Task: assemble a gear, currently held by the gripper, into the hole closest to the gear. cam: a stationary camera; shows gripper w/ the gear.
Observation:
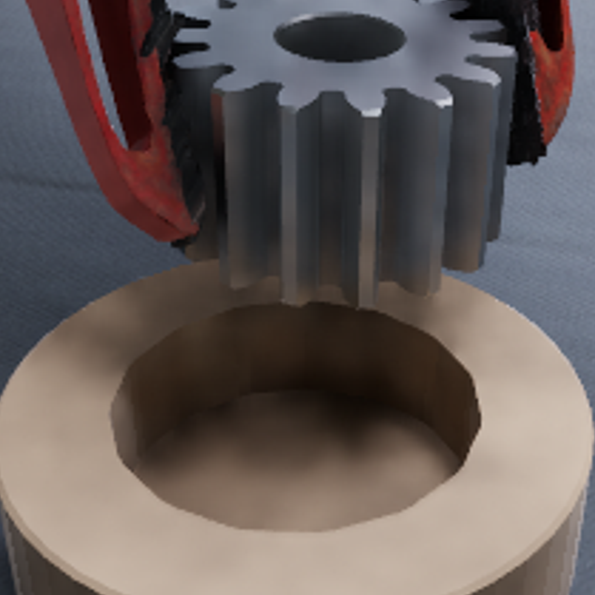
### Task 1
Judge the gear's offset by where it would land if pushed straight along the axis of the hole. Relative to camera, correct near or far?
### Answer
Near
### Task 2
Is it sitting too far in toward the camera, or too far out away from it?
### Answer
Too far out away from it
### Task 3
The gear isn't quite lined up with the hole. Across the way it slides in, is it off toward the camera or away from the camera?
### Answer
away
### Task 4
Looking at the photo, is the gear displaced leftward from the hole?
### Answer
No
